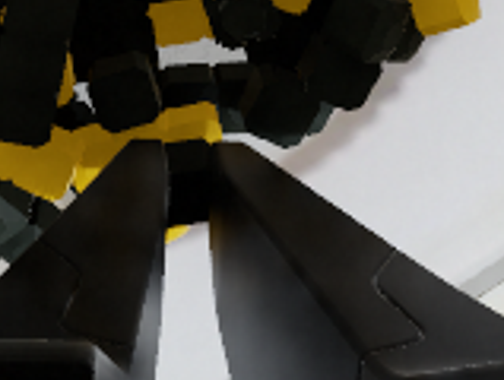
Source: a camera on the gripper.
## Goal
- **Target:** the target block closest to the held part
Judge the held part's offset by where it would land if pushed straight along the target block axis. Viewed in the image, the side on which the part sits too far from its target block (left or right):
Right
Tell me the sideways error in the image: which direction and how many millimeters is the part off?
Right, 5 mm
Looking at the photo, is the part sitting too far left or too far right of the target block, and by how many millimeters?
Too far right, 5 mm
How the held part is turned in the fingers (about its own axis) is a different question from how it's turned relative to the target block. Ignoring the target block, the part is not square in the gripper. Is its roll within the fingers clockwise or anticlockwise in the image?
Anticlockwise
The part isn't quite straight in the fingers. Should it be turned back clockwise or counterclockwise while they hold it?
It should be turned back clockwise, 12 degrees.
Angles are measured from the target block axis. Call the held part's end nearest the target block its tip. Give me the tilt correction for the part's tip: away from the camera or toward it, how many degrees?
Away from the camera, 8°
